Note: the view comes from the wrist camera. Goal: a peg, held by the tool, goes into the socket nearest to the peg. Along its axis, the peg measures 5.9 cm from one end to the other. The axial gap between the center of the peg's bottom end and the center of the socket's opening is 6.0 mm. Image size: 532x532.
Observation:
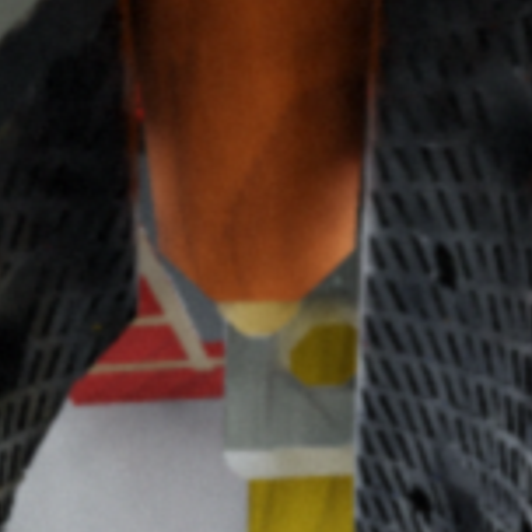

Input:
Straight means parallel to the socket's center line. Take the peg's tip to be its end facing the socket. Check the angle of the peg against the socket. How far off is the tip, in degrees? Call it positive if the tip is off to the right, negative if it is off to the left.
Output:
-9.5°
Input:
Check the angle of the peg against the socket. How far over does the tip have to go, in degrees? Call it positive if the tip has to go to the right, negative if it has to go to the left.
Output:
+9.5°
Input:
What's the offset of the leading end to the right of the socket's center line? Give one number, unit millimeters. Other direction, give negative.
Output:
-4
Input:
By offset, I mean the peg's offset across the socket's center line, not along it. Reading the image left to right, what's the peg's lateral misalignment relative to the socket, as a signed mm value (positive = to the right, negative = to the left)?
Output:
-4 mm
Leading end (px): (258, 319)
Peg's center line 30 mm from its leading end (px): (254, 101)
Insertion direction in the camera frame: [0.15, 0.52, 0.84]
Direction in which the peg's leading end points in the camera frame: [-0.01, 0.57, 0.82]
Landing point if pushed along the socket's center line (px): (271, 348)
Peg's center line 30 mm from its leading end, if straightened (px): (175, 125)
